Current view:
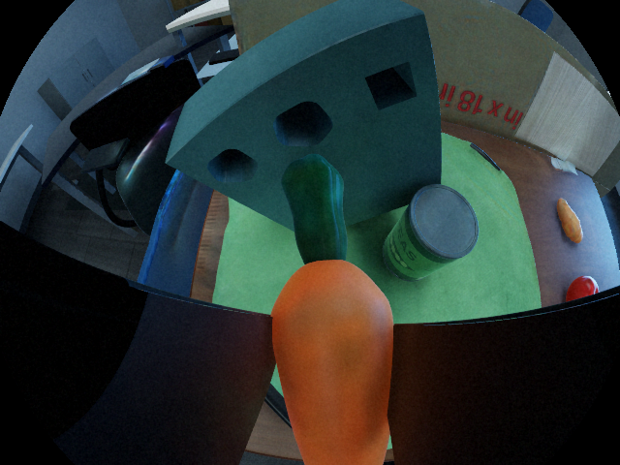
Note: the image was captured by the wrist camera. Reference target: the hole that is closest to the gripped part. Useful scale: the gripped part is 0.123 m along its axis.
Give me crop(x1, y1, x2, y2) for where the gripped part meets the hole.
crop(100, 50, 460, 410)
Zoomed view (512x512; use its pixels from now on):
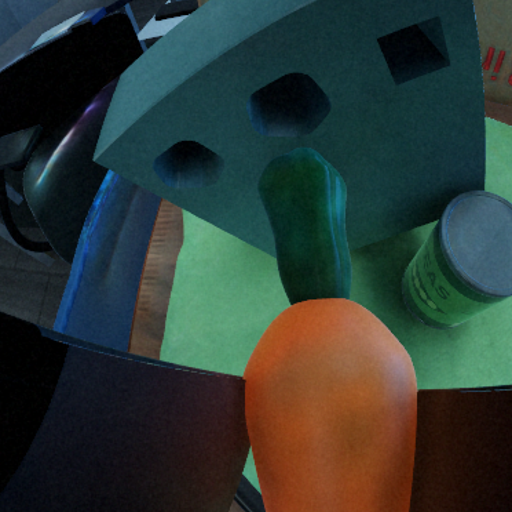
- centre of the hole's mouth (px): [289, 108]
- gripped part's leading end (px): [296, 161]
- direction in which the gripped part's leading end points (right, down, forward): [-0.13, -0.94, 0.32]
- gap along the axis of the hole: 16.9 mm
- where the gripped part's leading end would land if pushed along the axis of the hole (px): [286, 109]
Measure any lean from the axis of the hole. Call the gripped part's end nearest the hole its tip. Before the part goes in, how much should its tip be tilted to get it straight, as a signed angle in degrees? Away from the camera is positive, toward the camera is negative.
+4°
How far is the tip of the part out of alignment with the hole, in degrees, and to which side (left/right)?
2 degrees, right
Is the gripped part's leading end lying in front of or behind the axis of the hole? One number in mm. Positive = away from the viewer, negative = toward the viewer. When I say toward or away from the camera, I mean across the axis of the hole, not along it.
+0.2
